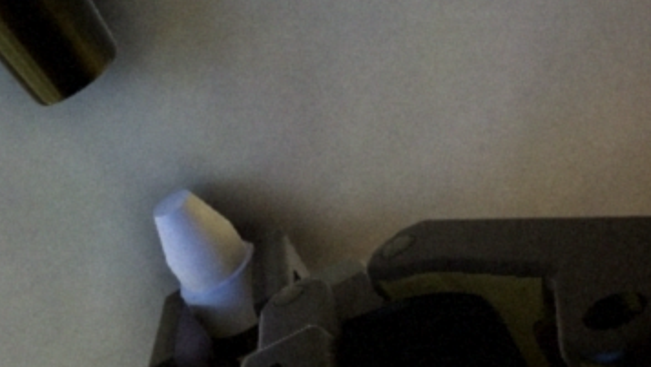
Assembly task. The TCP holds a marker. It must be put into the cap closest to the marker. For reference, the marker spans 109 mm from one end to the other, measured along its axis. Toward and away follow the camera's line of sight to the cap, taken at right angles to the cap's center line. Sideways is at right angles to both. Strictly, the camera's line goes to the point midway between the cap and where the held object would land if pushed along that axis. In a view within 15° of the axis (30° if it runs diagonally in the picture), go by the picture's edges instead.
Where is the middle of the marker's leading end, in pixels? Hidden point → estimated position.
(171, 203)
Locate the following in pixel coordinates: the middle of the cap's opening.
(77, 74)
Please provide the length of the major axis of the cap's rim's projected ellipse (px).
89
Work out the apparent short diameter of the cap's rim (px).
27
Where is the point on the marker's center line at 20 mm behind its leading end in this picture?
(225, 281)
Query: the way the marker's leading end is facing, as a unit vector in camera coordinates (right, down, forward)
[-0.50, -0.75, -0.43]
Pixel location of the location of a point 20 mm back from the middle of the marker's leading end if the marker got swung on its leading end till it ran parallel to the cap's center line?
(224, 275)
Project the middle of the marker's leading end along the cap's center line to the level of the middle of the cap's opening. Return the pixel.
(73, 69)
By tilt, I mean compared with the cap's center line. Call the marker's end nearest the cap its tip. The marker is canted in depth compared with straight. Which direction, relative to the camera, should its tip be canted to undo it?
Toward the camera
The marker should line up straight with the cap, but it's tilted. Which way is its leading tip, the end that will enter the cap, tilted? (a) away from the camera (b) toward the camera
a
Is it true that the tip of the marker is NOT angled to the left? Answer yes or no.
yes
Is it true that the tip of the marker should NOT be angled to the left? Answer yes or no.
no
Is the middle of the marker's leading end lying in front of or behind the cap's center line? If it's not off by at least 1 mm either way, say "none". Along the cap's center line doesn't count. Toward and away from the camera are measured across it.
behind
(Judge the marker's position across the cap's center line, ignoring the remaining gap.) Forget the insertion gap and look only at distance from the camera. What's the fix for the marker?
Move it toward the camera.
